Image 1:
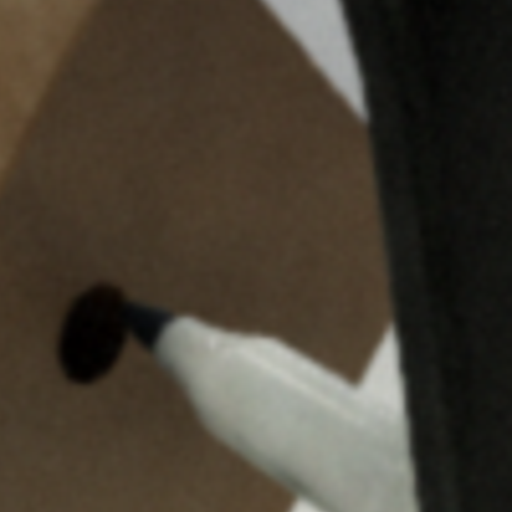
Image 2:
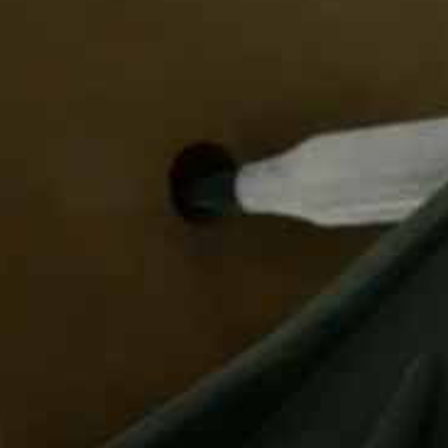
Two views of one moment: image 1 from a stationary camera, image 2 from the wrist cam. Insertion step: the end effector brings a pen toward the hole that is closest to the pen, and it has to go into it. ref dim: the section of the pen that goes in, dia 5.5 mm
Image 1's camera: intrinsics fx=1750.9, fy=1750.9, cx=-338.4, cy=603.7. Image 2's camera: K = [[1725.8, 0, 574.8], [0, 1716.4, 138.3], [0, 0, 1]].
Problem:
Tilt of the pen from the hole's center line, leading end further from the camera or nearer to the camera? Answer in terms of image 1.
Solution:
Further
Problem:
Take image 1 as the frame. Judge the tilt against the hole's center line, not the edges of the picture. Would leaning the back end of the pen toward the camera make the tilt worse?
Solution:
Yes
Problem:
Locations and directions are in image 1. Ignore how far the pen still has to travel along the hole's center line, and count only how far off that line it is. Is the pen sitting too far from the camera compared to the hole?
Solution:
Yes
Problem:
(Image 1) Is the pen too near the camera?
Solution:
No
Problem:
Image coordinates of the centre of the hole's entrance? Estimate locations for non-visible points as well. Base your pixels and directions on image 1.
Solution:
(94,334)
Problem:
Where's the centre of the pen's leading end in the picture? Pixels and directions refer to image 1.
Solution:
(123,307)
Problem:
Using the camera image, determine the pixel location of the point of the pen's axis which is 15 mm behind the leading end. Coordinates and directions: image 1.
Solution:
(245,388)
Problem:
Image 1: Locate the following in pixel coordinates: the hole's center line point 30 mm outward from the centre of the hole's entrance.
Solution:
(431,438)
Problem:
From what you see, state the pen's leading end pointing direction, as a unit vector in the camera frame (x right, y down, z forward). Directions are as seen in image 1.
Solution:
[-0.40, -0.52, 0.75]
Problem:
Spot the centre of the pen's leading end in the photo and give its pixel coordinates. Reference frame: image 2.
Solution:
(189,194)
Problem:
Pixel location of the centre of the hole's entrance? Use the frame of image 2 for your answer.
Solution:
(205,184)
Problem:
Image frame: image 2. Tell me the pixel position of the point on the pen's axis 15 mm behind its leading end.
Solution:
(324,180)
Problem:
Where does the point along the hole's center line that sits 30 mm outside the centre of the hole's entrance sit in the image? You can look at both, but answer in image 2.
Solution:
(428,163)
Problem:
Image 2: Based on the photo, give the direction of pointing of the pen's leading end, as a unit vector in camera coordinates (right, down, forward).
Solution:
[-0.89, 0.10, 0.45]
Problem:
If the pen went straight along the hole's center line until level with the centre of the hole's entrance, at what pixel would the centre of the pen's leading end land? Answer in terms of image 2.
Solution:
(182,195)
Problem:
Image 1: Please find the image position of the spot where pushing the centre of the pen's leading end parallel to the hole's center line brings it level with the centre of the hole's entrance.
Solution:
(112,304)
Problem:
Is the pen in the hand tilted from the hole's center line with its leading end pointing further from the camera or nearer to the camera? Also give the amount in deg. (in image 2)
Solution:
15 degrees nearer
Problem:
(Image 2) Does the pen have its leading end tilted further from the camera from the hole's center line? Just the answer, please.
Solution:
No
